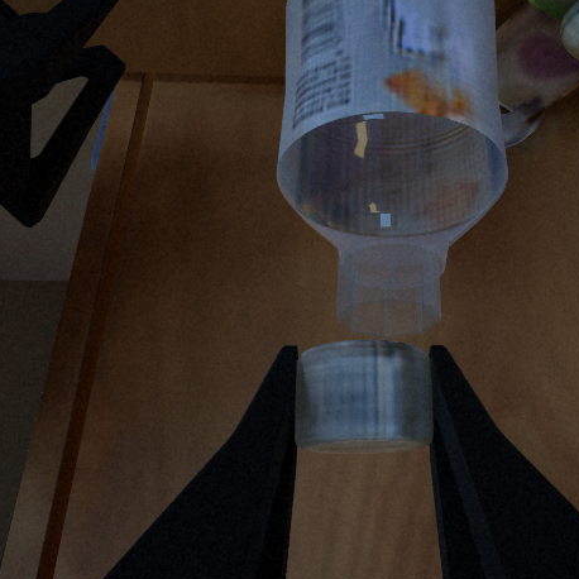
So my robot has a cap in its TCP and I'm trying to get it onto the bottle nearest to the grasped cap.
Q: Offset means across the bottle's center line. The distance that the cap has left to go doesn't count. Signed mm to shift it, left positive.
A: -5.7 mm
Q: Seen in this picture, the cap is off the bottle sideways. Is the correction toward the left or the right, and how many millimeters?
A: Toward the right, 5.7 mm
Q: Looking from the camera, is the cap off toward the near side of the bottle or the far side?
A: Near side
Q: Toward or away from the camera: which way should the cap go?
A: Away from the camera
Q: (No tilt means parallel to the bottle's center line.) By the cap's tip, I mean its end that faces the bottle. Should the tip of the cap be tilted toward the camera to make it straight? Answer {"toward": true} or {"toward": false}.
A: {"toward": false}
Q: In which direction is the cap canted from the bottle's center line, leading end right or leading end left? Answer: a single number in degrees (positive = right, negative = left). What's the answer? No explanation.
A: -1.4
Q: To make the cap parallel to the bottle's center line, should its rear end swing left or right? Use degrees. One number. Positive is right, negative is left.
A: -1.4
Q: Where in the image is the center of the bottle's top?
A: (388, 319)
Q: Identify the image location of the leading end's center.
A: (363, 353)
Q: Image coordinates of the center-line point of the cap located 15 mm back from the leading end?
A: (364, 425)
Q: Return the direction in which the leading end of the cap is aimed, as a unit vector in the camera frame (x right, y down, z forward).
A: [-0.02, -0.90, 0.44]
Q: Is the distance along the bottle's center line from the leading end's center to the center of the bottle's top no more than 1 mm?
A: No
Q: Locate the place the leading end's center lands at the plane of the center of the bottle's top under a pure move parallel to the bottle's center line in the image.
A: (363, 312)
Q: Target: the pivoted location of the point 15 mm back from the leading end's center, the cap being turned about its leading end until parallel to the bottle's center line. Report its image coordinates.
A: (362, 423)
